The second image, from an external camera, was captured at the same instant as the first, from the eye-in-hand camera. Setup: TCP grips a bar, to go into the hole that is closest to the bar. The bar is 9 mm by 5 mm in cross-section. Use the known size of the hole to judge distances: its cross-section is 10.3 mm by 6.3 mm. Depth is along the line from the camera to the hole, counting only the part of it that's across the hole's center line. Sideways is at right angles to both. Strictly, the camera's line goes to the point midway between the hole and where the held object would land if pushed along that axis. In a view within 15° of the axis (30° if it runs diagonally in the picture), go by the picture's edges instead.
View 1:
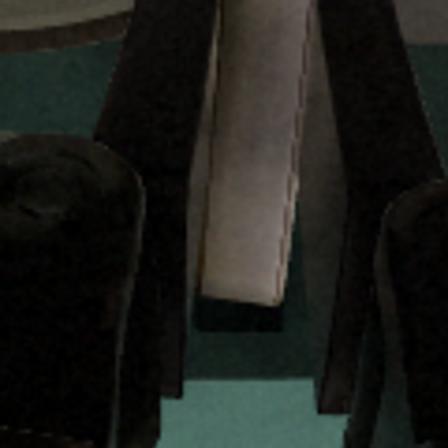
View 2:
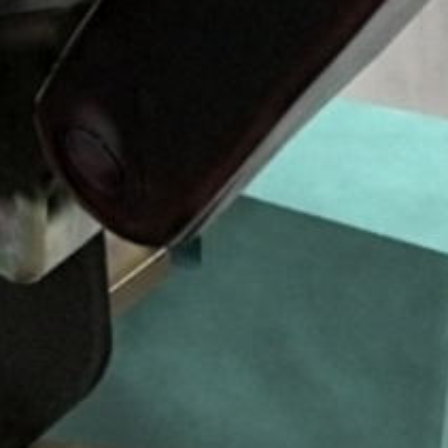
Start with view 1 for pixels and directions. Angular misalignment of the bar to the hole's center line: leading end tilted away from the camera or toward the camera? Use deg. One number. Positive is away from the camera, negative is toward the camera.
-7.6
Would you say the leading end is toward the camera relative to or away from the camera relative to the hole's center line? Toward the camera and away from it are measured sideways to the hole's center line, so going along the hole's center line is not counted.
toward
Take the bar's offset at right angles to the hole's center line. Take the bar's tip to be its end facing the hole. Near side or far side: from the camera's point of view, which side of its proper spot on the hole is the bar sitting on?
Near side
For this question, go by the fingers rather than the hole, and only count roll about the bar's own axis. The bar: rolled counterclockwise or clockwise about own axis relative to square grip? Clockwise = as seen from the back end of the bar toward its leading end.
clockwise
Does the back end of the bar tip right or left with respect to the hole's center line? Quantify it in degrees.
right, 0.8°
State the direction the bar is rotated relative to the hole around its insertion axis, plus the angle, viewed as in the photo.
clockwise, 10.9°
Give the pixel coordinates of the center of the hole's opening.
x=240, y=310
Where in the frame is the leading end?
x=240, y=288
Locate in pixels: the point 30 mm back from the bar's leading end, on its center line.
x=264, y=47
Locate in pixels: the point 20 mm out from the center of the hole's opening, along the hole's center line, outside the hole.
x=251, y=181
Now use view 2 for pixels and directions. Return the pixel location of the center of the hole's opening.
x=168, y=241
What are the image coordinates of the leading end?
x=142, y=247
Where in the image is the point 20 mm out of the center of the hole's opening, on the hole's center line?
x=61, y=306
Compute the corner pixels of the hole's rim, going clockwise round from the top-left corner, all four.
x=135, y=209, x=201, y=230, x=201, y=274, x=137, y=251
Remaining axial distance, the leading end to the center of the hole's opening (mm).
5.5 mm
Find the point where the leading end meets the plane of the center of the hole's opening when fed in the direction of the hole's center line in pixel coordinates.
x=170, y=231
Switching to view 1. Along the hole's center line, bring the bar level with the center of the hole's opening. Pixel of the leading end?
x=237, y=321
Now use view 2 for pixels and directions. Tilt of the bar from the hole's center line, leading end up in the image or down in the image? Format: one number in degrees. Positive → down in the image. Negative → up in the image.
-4.7
